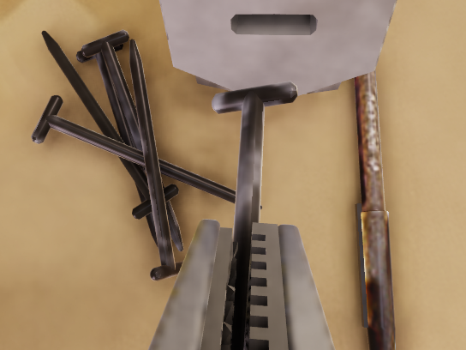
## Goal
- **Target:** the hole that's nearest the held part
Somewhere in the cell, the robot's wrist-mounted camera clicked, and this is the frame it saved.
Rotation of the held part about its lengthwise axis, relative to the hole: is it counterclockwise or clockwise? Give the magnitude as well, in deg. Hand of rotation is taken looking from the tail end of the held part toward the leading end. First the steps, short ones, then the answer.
Across its leading end, its midline runs from (214,96) to (296,82)
Matched to the hole, that would run from (211,89) to (297,90)
So it's rolled about 16° counterclockwise
Answer: counterclockwise, 16°
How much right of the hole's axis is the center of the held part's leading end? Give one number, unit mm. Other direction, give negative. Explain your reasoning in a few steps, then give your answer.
Leading end at (254,90), hole at (273,24)
Gap along the axis ≈ 20.8 mm
Pushed straight in, it lands at (259,24)
Its miss has a component of 14.3 px left
Scale that way ≈ 4.05 px/mm
Offset = 14.3 / 4.05 = 3.5 mm
Answer: -3.5
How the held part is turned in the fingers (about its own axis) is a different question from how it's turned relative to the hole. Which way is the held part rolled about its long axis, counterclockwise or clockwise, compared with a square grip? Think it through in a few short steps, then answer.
Across its leading end, its midline runs from (214,96) to (296,82)
Square in the fingers, that would run from (211,88) to (297,92)
So it's rolled about 19° counterclockwise
Answer: counterclockwise
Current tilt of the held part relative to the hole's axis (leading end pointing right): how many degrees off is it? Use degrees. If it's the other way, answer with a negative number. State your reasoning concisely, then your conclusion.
Leading end at (254,90)
50 mm back along its center line: (241,306)
If it were straight, that would be at (238,306)
The difference has a component of 3.9 px right
At about 5.55 px/mm, that's 3.9 / 5.55 = 0.7 mm
Its tail end leans asin(0.7 / 50) = 1° that way, so its leading end points left
Answer: -1
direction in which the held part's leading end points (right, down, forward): [0.09, -0.88, 0.46]
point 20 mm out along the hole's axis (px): (269,87)
